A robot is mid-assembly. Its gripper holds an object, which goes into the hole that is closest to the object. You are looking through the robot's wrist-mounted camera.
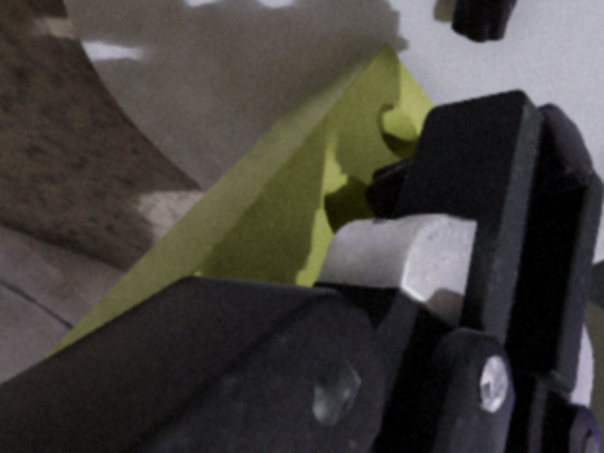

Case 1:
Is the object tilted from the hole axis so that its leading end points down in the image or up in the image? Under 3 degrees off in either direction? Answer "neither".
up
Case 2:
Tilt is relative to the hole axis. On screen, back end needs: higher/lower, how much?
Higher, 4°
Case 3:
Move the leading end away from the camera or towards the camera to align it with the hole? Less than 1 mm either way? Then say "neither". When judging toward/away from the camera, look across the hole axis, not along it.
neither
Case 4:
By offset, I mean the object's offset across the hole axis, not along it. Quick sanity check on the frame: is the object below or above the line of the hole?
Below
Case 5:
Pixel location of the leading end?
(389, 204)
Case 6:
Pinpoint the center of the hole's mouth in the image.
(354, 211)
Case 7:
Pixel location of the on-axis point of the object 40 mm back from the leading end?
(562, 140)
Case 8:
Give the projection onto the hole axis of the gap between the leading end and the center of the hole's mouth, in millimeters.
9.7 mm
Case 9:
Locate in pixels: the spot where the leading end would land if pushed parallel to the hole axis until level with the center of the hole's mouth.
(356, 219)
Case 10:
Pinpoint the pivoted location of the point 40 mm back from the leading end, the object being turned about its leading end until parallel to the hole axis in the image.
(556, 126)
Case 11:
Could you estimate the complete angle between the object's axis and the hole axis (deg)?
4 degrees
